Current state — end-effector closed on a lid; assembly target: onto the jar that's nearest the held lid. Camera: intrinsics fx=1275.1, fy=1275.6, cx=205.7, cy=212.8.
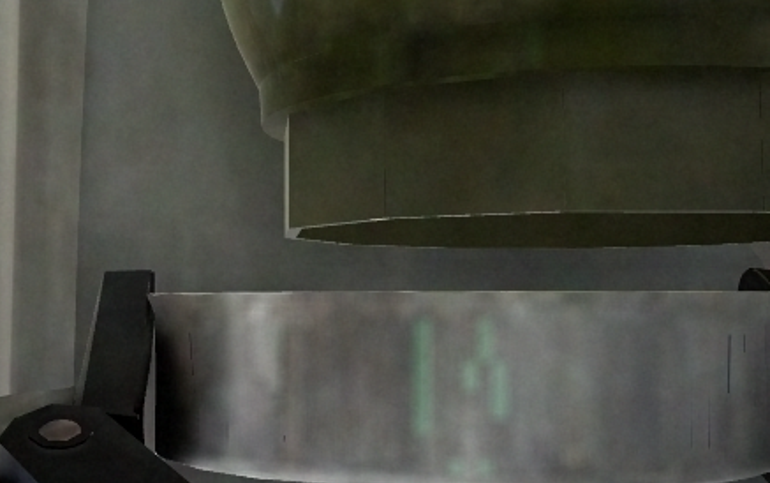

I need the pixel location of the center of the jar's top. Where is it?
(571, 236)
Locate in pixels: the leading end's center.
(451, 292)
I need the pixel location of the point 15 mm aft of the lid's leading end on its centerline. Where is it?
(453, 415)
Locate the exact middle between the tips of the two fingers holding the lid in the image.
(431, 308)
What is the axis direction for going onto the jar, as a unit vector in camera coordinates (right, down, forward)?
[0.00, -1.00, 0.07]
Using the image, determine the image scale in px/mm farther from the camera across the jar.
0.6
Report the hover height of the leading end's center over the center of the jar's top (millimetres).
6.4 mm
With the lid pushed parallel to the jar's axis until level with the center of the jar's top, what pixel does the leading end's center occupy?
(451, 239)
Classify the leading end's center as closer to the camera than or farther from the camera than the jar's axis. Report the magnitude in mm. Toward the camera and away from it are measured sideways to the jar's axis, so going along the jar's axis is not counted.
Unclear from this view: somewhere between 0.0 mm and 13.0 mm farther. A closer look or another angle would help.
